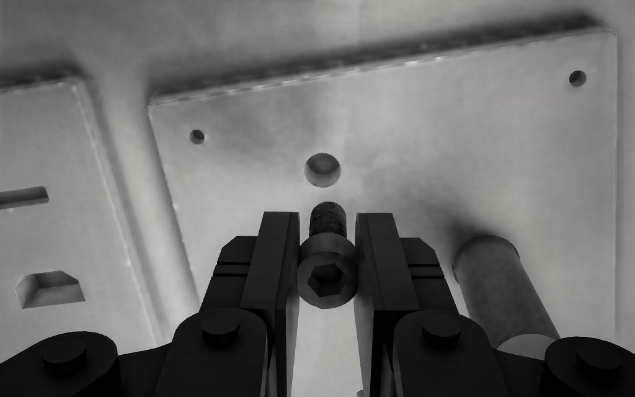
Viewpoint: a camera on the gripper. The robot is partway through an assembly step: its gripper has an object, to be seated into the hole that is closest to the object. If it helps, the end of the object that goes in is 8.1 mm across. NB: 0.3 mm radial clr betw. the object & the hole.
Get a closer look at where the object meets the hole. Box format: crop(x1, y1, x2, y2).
crop(220, 90, 430, 300)
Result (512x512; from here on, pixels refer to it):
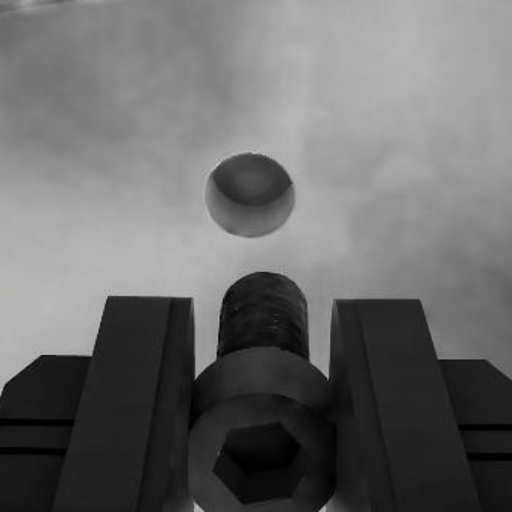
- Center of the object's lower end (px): (264, 310)
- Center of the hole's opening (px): (249, 196)
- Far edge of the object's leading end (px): (259, 349)
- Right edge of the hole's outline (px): (293, 200)
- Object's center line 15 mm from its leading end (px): (262, 384)
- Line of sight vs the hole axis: 20°
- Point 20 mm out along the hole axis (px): (240, 271)
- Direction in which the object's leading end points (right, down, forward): [0.02, -0.39, 0.92]
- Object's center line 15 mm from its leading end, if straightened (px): (258, 381)
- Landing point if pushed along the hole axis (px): (268, 254)
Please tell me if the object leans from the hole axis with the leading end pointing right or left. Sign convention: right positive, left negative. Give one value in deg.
-1
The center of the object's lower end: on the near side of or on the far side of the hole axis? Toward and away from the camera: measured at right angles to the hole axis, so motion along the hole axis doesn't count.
Far side
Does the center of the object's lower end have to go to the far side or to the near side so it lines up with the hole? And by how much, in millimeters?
Near side, 6.1 mm
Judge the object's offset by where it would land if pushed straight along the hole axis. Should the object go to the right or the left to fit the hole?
It should go to the left.
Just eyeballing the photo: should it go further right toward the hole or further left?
It should go further left.
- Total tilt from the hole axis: 2°
